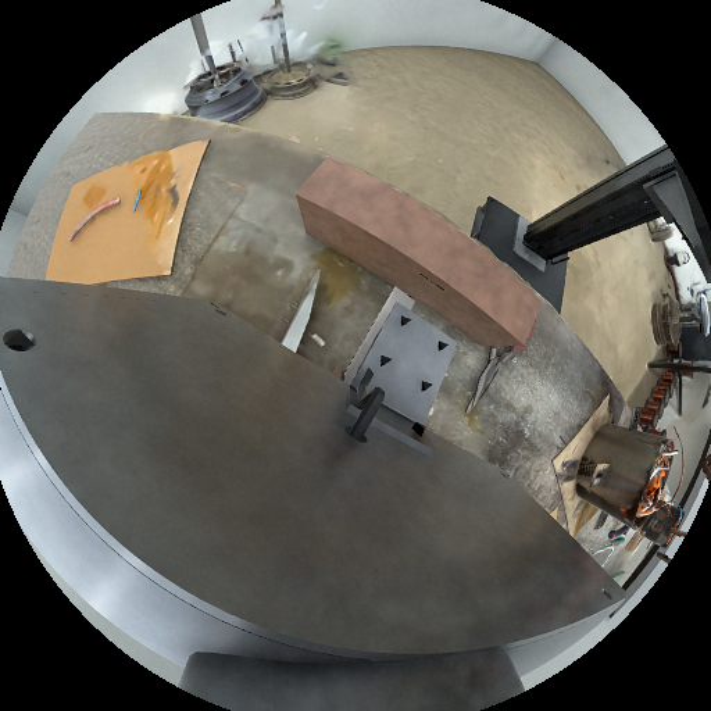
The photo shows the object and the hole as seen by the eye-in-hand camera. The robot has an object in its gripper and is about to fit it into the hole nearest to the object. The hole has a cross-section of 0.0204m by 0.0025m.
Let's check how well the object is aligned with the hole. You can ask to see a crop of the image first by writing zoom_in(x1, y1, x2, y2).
zoom_in(360, 210, 500, 350)
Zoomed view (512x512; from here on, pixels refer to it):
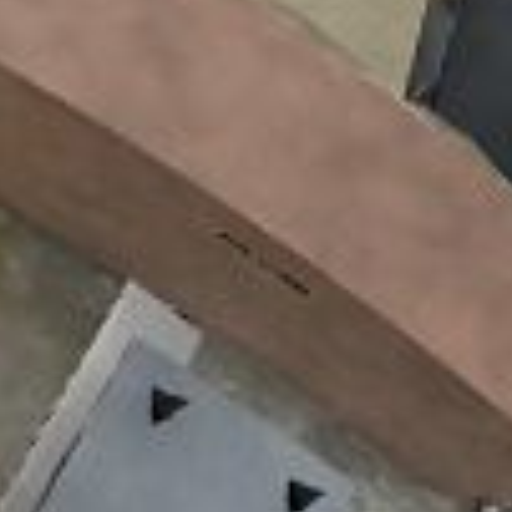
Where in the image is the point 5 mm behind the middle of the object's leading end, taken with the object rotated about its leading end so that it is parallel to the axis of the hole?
(153,328)
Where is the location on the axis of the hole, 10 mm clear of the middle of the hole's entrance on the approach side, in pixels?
(241,307)
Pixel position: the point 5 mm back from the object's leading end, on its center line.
(153,329)
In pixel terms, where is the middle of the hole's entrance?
(265,264)
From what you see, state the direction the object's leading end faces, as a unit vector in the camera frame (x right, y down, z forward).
[0.52, -0.85, -0.02]
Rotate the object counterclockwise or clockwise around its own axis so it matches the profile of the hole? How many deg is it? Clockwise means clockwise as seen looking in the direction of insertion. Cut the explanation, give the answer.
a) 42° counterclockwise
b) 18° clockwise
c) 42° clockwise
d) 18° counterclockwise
d
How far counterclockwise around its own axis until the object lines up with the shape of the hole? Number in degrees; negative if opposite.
18
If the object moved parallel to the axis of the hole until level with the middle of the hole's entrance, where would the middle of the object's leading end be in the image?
(209,235)
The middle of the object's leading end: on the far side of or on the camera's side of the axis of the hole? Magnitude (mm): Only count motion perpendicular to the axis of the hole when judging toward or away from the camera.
Can't tell exactly from this view: somewhere between 3.0 mm to the camera's side and 8.0 mm to the far side. A closer look or another angle would help.
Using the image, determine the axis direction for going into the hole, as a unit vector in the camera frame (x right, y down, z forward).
[0.52, -0.85, 0.01]
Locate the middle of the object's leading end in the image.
(167,306)
